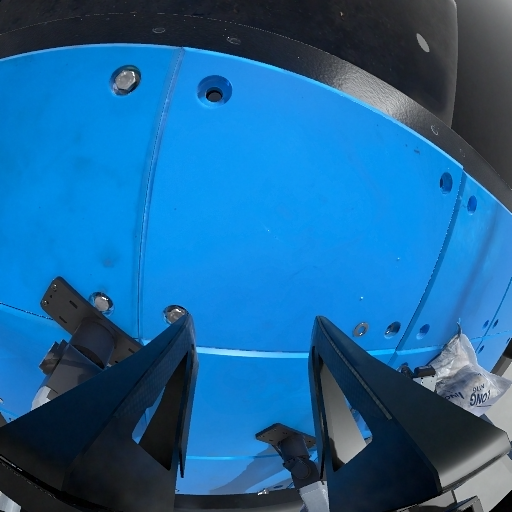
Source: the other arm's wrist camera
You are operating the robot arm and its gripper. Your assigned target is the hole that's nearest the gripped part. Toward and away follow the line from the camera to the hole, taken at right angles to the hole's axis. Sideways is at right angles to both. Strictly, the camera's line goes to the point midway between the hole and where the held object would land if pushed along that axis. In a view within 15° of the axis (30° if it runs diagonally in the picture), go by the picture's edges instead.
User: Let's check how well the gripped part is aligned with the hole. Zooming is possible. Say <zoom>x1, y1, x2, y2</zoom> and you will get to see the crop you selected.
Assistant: <zoom>330, 320, 430, 420</zoom>
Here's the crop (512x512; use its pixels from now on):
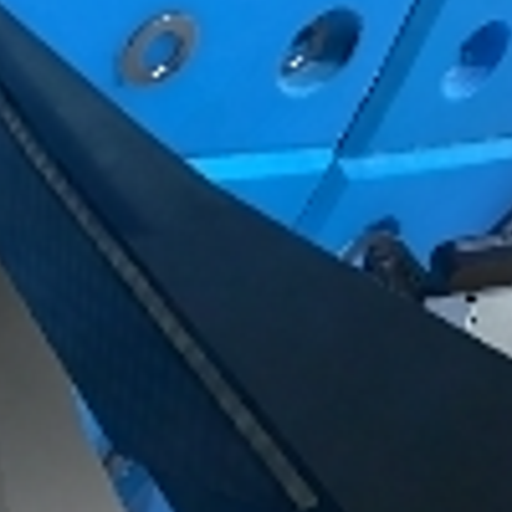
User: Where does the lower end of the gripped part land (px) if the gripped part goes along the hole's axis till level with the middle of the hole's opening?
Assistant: [362, 247]
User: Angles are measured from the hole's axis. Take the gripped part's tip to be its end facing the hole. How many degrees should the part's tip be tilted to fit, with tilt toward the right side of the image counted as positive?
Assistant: -11°
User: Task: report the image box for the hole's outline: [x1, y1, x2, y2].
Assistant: [333, 217, 400, 280]
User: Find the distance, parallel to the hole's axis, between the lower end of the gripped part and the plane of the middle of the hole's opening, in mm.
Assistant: Hard to tell from this far: roughly 0 to 36 mm. A closer look would settle it.
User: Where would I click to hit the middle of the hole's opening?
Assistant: [367, 249]
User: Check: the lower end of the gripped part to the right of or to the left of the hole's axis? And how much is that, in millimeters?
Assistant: Hard to tell from this view: somewhere between 9.0 mm left and 1.0 mm right. A closer look or another angle would help.
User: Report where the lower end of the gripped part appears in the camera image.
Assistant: [368, 254]
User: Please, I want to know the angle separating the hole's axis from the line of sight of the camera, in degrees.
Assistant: 64
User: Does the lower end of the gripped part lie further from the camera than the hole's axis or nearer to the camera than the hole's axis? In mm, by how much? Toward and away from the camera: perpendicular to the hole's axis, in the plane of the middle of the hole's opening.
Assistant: Unclear from this view: somewhere between 24.0 mm nearer and 1.0 mm further. A closer look or another angle would help.
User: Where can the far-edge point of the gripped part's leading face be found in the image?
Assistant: [378, 267]
